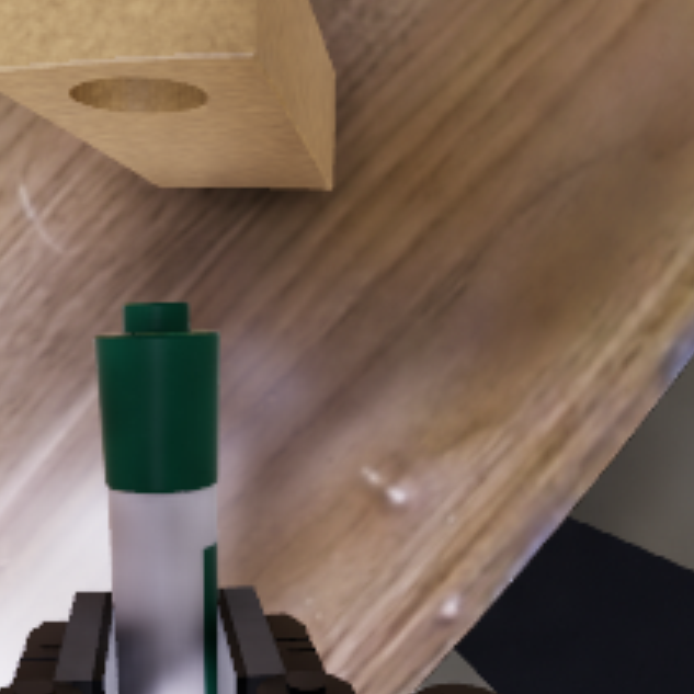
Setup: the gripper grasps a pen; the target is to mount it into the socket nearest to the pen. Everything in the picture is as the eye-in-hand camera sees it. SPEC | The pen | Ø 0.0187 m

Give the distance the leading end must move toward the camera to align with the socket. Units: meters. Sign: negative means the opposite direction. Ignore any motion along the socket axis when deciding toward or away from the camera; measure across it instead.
0.0001
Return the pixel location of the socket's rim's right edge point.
(208, 99)
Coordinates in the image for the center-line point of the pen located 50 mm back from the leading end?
(166, 625)
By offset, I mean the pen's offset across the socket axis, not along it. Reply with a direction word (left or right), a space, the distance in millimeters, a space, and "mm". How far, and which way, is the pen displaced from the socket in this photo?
right 3.7 mm
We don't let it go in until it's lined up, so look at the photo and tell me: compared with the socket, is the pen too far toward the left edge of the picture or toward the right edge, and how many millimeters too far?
Toward the right edge, 3.7 mm
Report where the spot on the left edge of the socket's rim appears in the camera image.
(69, 94)
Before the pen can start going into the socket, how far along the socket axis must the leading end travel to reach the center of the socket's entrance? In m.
0.0314 m
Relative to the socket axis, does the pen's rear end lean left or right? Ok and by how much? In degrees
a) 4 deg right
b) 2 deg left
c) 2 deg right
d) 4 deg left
a
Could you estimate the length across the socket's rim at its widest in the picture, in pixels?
140 px
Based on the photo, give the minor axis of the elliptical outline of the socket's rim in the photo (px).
36 px
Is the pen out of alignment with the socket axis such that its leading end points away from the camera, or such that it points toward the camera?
toward
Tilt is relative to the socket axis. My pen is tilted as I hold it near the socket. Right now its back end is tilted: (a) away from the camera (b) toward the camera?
a
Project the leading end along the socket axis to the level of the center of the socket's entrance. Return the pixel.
(163, 97)
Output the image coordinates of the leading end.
(155, 302)
